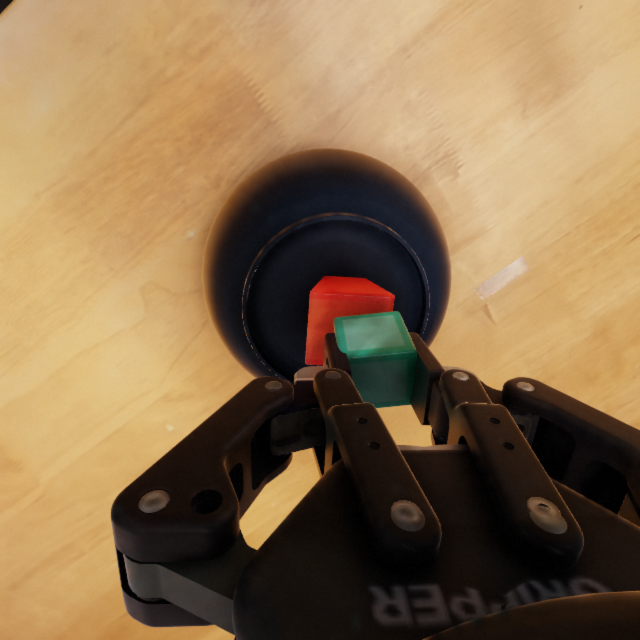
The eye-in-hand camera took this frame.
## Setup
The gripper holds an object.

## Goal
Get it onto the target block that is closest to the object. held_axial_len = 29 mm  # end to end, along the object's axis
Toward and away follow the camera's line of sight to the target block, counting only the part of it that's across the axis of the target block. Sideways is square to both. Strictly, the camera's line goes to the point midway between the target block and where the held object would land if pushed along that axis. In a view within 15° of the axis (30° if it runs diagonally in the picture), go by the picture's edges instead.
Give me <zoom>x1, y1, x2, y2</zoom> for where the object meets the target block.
<zoom>270, 210, 460, 400</zoom>
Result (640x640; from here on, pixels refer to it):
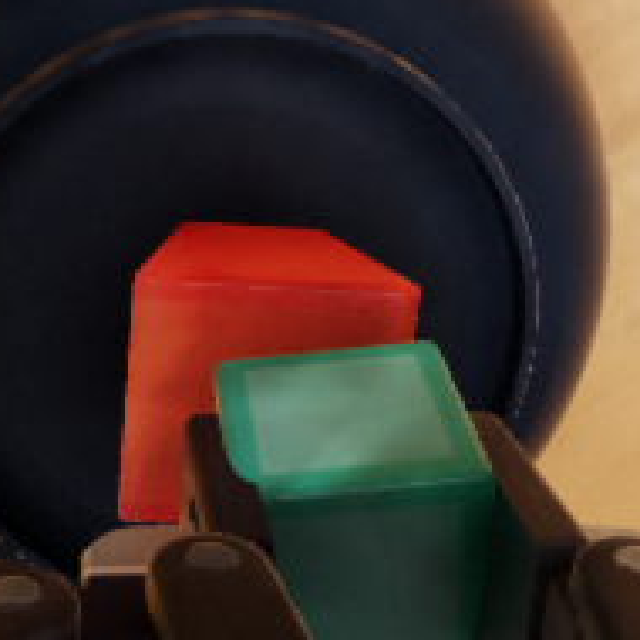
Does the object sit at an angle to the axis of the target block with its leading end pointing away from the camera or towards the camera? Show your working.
If it were straight, the object would be seen about 27° from end-on
It's seen about 35° from end-on
Its rear end leans 35 - 27 = 8° away from the camera, so its leading end points towards the camera
Answer: Towards
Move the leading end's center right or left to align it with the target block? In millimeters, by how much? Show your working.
Leading end at [327, 436], target block at [266, 409]
Gap along the axis ≈ 14.5 mm
Pushed straight on, it lands at [308, 394]
Its miss has a component of 43.7 px right
Scale that way ≈ 7.07 px/mm
Offset = 43.7 / 7.07 = 6.2 mm
Answer: Left, 6.2 mm
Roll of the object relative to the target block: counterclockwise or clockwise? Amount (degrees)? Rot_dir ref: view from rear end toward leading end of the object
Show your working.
Across its leading end, its midline runs from [219, 447] to [435, 425]
Matched to the target block, that would run from [219, 431] to [433, 441]
So it's rolled about 10° counterclockwise
Answer: Counterclockwise, 10 deg
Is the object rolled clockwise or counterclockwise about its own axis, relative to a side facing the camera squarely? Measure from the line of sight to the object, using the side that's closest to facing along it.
Clockwise
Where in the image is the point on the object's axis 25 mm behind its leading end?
[360, 558]
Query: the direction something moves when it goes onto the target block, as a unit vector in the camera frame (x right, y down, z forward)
[-0.07, -0.36, 0.93]
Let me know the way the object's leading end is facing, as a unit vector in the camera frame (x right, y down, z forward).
[-0.05, -0.52, 0.85]
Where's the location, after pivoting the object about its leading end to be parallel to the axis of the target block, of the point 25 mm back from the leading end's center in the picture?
[367, 526]
